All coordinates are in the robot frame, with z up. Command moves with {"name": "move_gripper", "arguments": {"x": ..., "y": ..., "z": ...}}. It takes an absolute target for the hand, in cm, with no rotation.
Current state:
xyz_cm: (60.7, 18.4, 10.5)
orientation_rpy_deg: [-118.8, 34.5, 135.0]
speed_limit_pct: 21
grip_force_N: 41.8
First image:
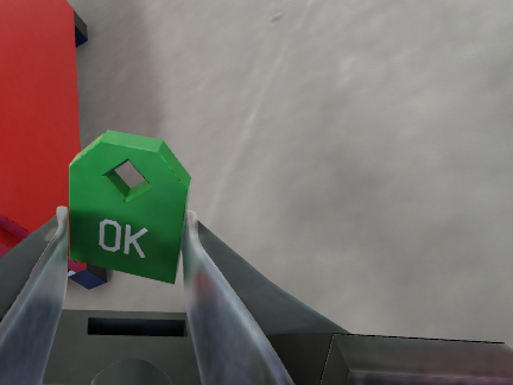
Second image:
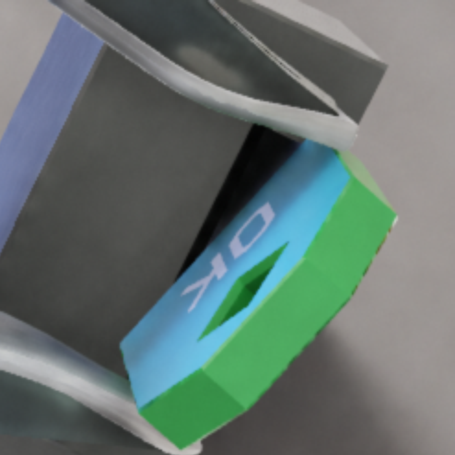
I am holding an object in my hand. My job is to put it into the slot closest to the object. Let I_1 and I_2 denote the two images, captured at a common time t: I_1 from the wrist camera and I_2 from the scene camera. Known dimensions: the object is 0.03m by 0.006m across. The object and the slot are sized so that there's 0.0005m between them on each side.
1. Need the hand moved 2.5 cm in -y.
{"name": "move_gripper", "arguments": {"x": 60.7, "y": 15.9, "z": 10.5}}
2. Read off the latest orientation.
[-118.8, 34.5, 135.0]
